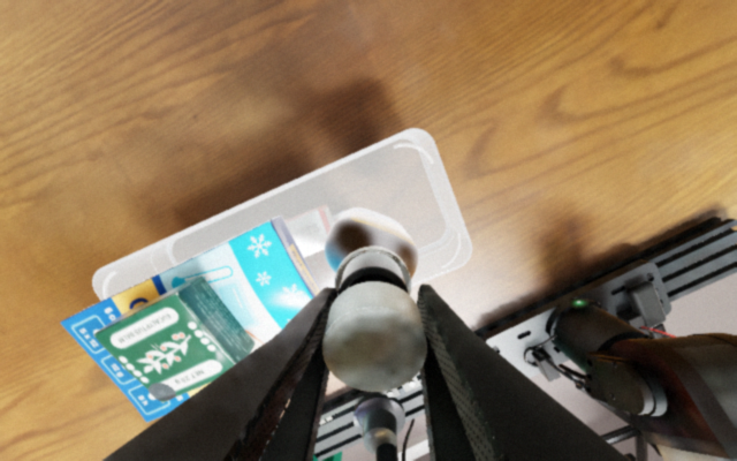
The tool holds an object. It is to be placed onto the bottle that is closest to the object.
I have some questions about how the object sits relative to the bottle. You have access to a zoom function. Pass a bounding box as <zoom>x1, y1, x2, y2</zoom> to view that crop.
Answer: <zoom>300, 230, 460, 390</zoom>
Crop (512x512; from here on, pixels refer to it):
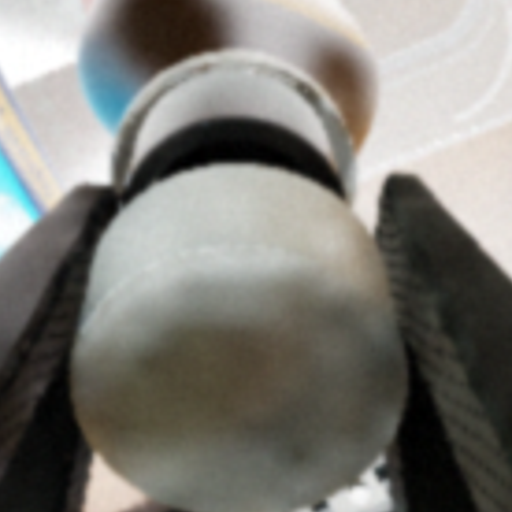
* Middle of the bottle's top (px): (234, 227)
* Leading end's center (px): (237, 295)
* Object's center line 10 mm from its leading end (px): (237, 364)
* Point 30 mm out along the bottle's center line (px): (240, 419)
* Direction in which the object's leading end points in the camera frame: [0.02, -0.31, 0.95]
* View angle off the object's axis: 37 degrees
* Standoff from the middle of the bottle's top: 4.1 mm
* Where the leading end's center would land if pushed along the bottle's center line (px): (237, 274)
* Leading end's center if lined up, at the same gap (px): (235, 246)
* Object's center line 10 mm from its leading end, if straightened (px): (239, 354)
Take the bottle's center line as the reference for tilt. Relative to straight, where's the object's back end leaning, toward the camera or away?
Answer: It's leaning away from the camera.
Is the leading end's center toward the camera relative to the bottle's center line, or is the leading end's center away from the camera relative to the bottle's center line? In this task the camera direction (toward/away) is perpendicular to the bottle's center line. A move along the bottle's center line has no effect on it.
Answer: Away
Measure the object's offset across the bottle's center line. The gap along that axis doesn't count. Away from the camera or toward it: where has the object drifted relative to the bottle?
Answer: Away from it
